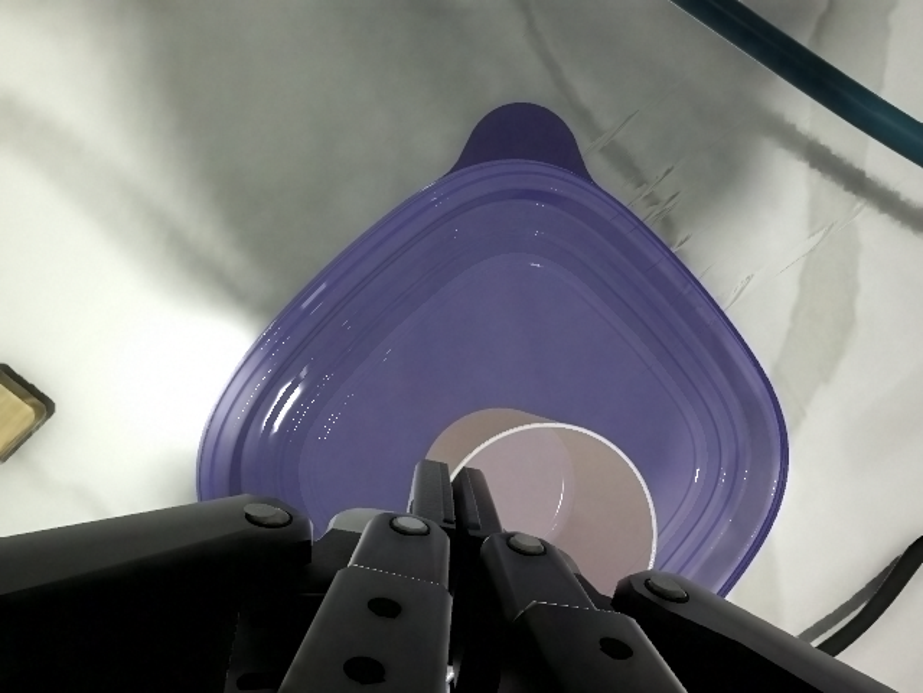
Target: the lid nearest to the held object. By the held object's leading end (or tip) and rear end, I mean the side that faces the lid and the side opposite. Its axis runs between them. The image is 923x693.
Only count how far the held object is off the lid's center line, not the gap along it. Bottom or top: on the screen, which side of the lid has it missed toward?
top
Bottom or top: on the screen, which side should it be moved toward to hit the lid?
bottom
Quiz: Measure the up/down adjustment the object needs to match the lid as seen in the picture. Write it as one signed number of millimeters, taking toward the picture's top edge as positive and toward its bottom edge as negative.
-1.3 mm
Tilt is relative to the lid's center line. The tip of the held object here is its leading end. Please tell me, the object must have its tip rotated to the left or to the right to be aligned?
To the left.
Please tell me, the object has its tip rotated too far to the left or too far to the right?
Too far to the right.
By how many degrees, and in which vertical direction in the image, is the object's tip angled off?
2° down
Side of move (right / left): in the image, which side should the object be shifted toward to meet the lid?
Right
